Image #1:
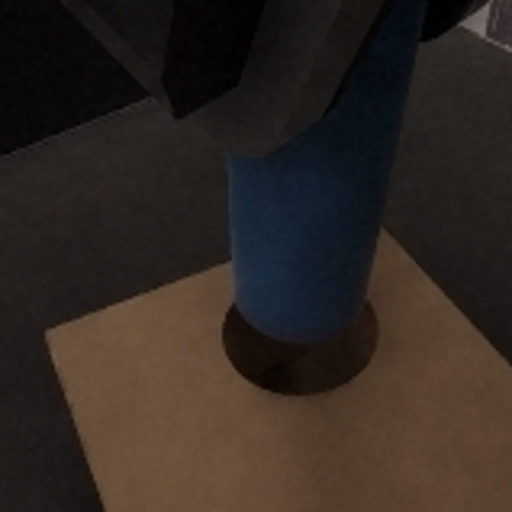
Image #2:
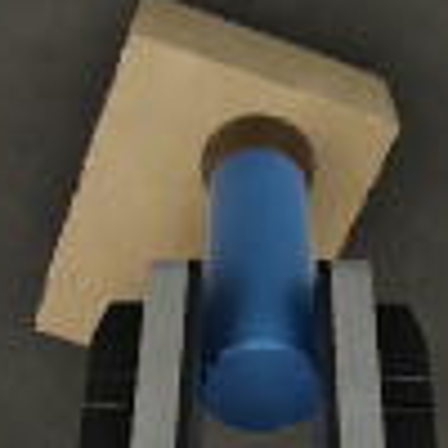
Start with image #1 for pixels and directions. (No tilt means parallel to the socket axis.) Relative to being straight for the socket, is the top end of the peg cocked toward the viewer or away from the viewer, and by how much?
Toward the viewer, 3°
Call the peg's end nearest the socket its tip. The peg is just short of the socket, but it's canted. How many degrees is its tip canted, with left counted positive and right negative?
+4°
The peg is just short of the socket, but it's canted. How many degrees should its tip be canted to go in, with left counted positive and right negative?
-4°
